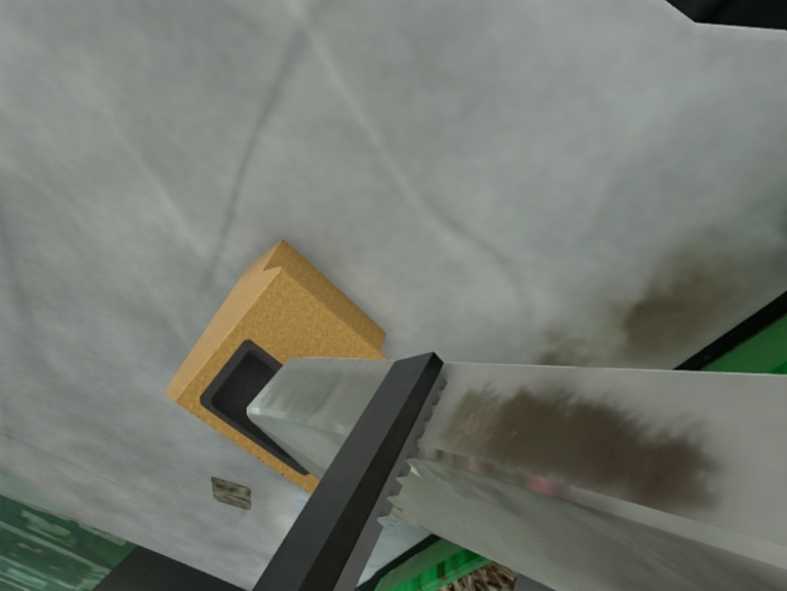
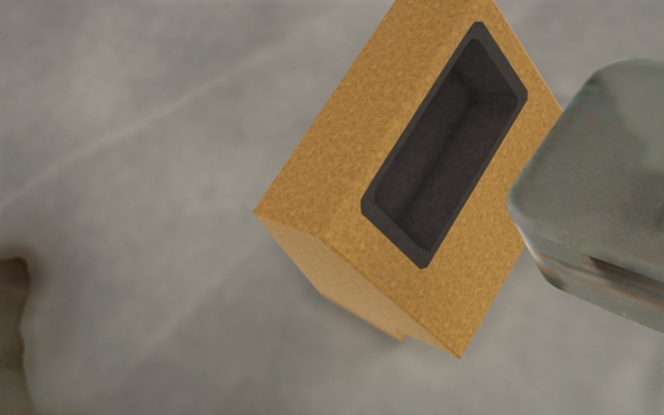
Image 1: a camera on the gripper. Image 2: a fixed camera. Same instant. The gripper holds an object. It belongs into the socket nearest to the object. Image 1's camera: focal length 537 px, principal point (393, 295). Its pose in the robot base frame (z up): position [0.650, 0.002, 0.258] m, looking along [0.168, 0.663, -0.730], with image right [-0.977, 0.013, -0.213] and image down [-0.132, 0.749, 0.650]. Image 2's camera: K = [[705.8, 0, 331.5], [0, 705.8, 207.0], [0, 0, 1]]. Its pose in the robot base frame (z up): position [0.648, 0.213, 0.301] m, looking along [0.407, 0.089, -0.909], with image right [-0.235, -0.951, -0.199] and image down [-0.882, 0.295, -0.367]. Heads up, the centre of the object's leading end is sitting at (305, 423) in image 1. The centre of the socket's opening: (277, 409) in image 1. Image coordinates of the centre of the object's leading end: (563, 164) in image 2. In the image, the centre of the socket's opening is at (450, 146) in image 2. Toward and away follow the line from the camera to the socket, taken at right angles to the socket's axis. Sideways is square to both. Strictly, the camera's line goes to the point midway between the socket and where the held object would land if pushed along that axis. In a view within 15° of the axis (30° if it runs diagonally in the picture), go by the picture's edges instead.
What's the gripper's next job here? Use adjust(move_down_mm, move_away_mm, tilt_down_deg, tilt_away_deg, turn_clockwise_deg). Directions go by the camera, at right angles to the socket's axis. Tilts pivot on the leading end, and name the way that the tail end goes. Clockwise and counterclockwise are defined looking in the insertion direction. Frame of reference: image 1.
adjust(-0.2, 0.2, 4, -2, -6)
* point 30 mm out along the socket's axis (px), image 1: (301, 420)
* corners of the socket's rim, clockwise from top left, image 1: (251, 346), (339, 415), (303, 469), (207, 403)
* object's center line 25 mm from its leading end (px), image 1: (335, 431)
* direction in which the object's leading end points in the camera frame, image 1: [-0.55, 0.08, 0.83]
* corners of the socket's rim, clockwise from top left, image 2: (474, 32), (520, 101), (427, 255), (369, 197)
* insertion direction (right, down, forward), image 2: [-0.61, -0.20, 0.76]
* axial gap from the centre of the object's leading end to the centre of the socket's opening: 34.8 mm
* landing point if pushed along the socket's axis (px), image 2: (450, 145)
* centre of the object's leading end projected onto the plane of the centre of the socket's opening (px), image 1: (277, 409)
